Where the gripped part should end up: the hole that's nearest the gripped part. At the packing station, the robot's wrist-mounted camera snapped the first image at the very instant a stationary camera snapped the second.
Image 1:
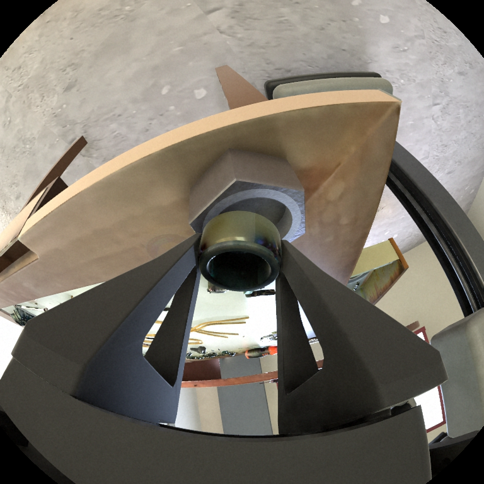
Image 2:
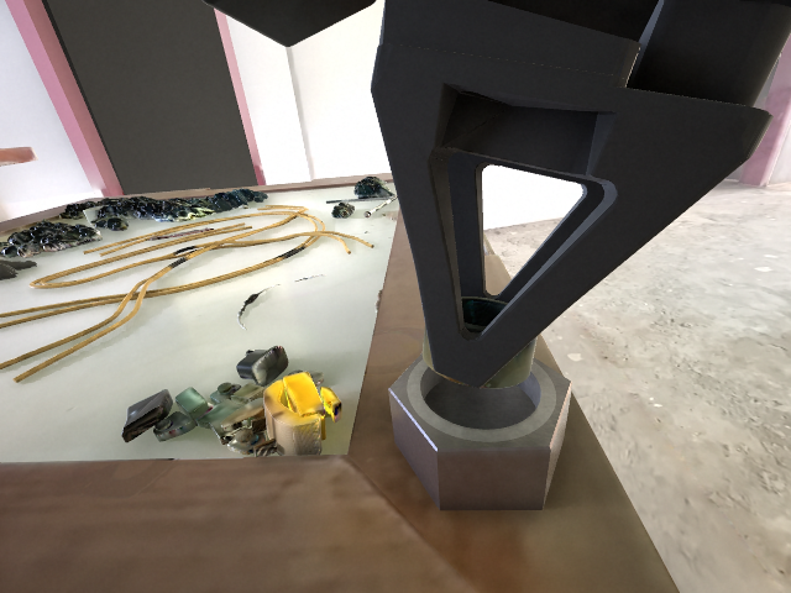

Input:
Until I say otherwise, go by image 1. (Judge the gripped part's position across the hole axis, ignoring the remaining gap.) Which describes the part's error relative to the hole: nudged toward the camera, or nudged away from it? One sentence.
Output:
It's nudged away from the camera.

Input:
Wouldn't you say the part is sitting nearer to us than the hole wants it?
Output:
No

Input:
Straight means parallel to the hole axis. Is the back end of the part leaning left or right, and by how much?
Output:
Left, 10°

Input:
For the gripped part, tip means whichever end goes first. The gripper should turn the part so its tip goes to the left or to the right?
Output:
So the tip goes to the left.

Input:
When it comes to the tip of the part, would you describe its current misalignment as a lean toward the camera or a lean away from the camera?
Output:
Away

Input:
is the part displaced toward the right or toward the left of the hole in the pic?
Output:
toward the left
